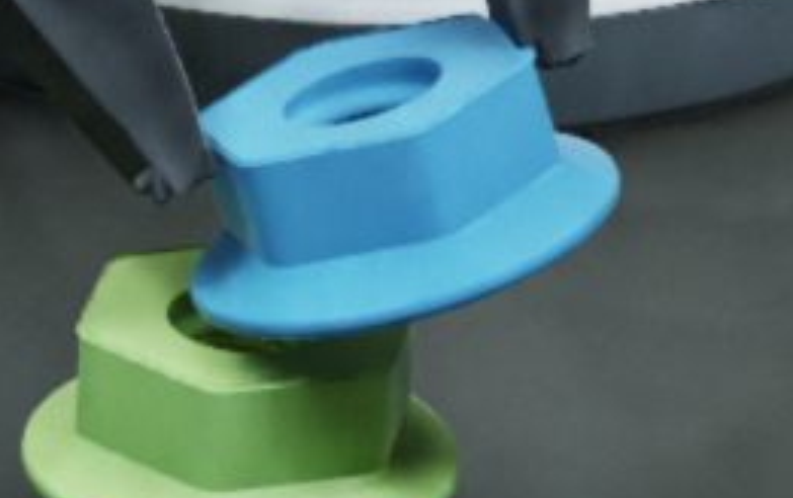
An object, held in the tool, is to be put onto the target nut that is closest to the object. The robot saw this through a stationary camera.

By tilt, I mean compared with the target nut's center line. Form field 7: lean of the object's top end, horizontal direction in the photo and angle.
Left, 19°

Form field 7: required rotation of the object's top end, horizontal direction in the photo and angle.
Right, 19°

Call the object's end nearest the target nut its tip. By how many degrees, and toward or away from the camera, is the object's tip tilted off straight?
4 degrees, toward the camera.

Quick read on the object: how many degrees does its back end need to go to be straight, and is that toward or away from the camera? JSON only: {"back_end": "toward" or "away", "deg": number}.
{"back_end": "toward", "deg": 4}

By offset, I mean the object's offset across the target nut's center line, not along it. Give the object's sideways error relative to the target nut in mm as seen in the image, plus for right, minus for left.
+12 mm

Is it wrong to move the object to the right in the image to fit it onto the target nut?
Yes

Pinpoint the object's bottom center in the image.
(407,244)

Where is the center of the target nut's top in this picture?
(248,312)

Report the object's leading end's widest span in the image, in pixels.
444 px

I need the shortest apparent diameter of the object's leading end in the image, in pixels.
152 px

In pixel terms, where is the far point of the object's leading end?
(414,166)

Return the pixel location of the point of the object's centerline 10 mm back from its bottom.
(373,126)

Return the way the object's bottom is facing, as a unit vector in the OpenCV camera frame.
[0.26, 0.91, 0.32]

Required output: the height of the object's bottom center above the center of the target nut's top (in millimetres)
7 mm

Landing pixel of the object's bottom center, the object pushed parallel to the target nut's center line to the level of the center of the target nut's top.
(402,322)
